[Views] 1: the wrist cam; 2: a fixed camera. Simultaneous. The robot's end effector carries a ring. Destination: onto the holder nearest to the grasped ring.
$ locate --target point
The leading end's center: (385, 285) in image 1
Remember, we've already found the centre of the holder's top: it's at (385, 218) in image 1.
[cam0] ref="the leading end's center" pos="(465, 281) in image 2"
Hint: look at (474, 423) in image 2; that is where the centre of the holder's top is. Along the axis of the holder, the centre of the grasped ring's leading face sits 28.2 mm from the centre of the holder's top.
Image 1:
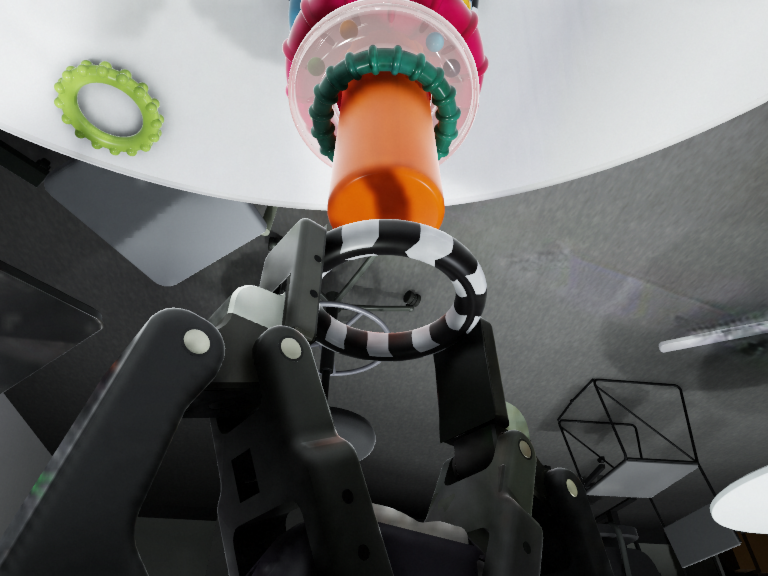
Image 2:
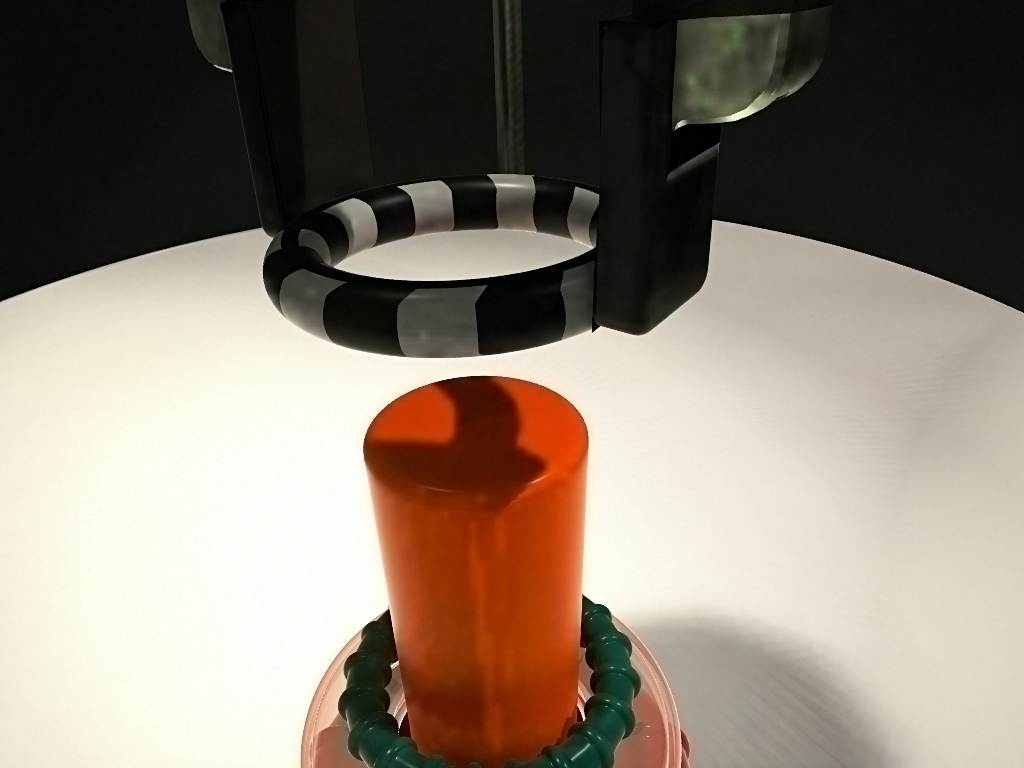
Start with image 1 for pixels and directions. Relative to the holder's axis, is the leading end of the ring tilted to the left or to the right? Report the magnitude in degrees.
Right, 1 deg
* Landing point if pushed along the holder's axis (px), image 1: (385, 223)
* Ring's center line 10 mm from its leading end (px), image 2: (460, 220)
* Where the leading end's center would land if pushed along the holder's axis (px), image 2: (474, 430)
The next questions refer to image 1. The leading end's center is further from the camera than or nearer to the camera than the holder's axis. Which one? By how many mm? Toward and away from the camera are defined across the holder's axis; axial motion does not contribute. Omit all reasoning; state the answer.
Further, 2.2 mm
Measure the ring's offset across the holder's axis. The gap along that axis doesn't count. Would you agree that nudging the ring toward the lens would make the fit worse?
No
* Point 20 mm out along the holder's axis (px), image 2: (468, 322)
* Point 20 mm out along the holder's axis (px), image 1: (386, 261)
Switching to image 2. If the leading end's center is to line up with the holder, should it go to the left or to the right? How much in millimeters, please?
Right, 0.2 mm
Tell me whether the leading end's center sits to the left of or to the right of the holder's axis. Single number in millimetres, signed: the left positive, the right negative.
0.2
